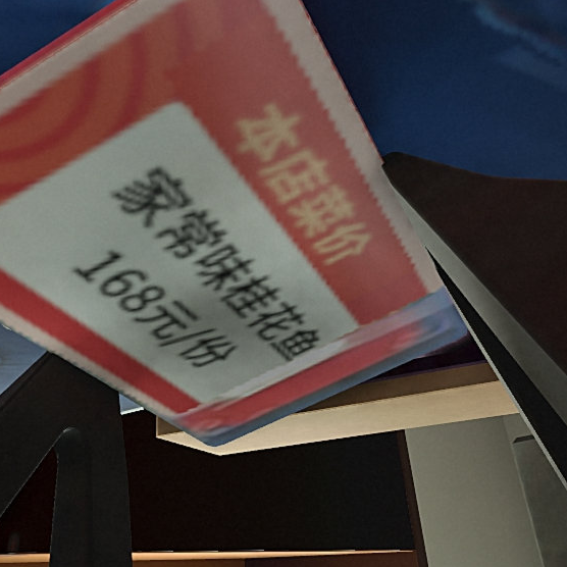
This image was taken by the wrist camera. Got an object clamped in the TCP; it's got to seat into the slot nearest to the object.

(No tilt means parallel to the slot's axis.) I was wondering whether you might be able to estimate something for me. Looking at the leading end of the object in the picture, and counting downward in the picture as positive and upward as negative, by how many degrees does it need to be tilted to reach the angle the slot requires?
-9°
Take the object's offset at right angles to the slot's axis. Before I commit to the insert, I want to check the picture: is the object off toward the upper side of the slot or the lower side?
It's off toward the lower side in the picture.
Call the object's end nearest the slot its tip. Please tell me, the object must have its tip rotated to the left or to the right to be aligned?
To the left.
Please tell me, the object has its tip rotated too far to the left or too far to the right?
Too far to the right.
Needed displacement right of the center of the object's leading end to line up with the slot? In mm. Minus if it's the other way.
-0.8
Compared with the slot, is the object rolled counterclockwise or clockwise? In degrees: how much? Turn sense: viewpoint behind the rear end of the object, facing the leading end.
14° counterclockwise
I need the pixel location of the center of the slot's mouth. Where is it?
[331, 366]
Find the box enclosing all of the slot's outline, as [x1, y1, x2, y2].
[199, 318, 494, 409]
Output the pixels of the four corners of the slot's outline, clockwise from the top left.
[199, 373], [482, 318], [494, 358], [200, 409]
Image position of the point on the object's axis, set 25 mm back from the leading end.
[283, 338]
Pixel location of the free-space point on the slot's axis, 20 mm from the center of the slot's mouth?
[299, 341]
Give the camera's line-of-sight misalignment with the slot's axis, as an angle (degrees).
22
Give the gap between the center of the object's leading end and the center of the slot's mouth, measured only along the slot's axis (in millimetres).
2.5
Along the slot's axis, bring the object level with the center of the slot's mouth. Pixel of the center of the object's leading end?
[337, 390]
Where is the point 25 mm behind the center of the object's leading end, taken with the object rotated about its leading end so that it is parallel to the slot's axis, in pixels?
[291, 357]
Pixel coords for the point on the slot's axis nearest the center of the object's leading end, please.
[328, 363]
